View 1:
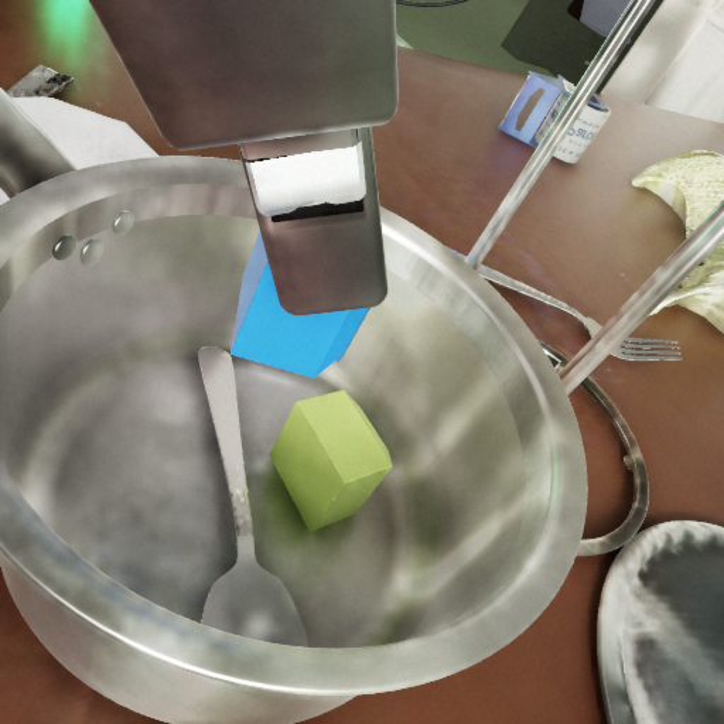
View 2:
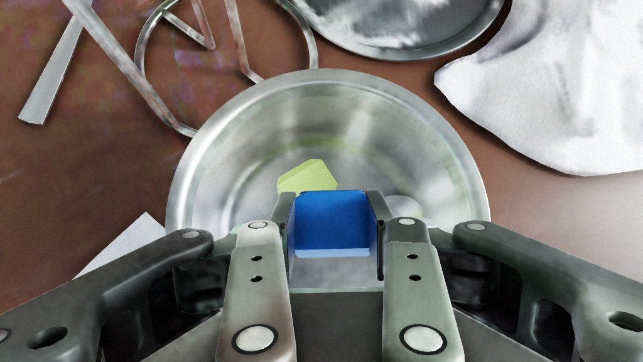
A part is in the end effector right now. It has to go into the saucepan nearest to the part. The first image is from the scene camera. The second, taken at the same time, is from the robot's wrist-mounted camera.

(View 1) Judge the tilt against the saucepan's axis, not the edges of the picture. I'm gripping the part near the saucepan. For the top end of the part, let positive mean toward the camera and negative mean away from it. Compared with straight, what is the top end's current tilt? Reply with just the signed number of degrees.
-6
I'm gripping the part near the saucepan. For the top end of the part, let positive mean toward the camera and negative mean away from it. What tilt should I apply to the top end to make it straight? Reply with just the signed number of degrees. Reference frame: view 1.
6
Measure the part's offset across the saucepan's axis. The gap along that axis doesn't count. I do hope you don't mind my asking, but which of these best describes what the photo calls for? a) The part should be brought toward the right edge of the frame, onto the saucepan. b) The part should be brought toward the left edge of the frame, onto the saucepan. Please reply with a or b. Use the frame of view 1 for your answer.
a
